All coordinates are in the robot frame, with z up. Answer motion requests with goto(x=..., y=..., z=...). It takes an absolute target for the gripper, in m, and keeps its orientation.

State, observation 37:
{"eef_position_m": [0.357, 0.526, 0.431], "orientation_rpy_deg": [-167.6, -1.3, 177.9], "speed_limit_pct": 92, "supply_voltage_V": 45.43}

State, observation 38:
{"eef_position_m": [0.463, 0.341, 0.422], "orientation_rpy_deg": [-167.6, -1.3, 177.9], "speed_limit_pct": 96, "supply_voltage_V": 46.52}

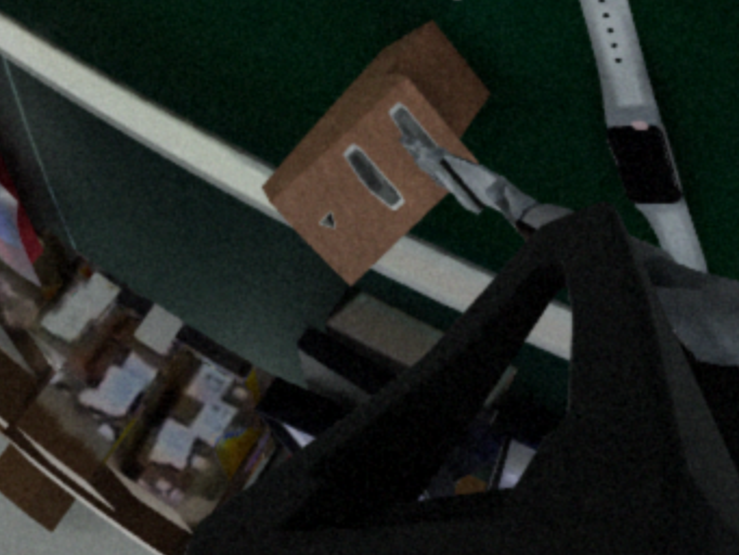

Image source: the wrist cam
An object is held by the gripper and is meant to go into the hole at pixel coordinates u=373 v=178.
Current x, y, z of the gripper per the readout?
[0.463, 0.341, 0.422]
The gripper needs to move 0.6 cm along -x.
goto(x=0.457, y=0.341, z=0.422)
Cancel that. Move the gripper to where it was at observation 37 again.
goto(x=0.357, y=0.526, z=0.431)
